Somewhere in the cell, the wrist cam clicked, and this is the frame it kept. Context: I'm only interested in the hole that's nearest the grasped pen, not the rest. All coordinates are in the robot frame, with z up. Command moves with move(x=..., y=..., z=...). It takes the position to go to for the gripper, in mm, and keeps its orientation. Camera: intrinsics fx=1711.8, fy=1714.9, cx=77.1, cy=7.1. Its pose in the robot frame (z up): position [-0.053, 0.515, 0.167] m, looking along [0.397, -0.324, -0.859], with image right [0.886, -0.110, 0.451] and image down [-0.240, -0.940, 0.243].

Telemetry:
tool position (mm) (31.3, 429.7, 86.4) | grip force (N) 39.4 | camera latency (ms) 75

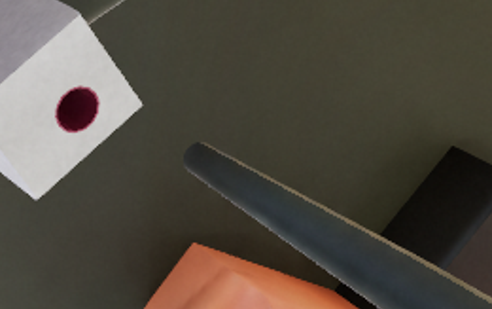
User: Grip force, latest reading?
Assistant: 39.4 N
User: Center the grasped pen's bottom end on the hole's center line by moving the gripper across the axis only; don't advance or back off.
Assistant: move(x=27.0, y=429.5, z=86.4)
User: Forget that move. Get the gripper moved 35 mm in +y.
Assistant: move(x=31.3, y=464.7, z=86.4)
